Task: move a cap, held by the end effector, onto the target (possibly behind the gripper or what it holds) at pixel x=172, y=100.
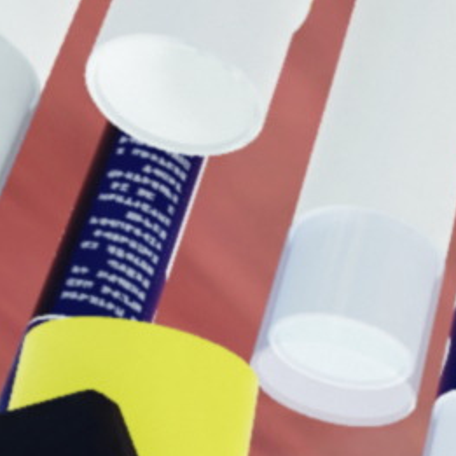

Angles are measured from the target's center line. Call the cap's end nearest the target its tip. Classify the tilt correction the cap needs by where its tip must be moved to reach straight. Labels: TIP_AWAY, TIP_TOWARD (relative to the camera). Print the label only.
TIP_AWAY

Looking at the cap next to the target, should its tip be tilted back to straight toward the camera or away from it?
Its tip should be tilted back away from the camera.

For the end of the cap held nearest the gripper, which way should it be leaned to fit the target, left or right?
left

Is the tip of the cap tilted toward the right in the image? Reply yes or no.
no

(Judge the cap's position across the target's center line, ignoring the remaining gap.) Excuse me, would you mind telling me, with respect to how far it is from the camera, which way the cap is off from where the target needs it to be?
Too near the camera

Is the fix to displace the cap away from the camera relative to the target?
Yes

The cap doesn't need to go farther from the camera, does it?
Yes, it does.

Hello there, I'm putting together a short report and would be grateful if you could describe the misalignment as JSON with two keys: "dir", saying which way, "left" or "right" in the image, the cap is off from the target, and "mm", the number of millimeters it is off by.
{"dir": "right", "mm": 6}

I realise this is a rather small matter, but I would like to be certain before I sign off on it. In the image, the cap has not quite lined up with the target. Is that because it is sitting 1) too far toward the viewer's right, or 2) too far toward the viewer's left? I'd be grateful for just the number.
1

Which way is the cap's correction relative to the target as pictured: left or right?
Left
